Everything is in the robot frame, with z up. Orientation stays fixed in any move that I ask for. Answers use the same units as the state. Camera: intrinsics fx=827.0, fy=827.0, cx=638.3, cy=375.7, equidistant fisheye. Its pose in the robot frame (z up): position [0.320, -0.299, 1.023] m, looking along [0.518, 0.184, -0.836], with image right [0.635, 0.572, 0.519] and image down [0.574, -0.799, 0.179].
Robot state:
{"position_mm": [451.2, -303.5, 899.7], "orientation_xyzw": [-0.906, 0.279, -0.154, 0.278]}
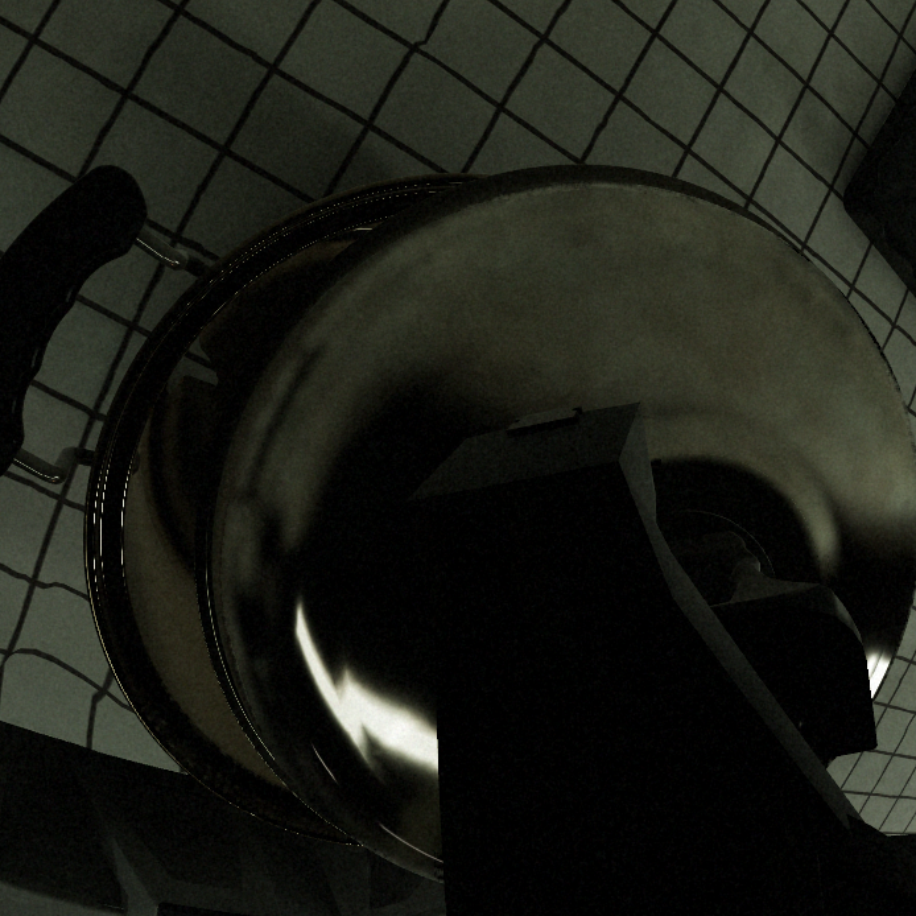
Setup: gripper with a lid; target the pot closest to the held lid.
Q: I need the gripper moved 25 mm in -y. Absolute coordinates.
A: [451.2, -328.5, 899.7]

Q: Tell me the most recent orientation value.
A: [-0.906, 0.279, -0.154, 0.278]

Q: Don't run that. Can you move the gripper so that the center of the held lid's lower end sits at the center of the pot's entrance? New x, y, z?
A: [435.8, -326.0, 863.7]
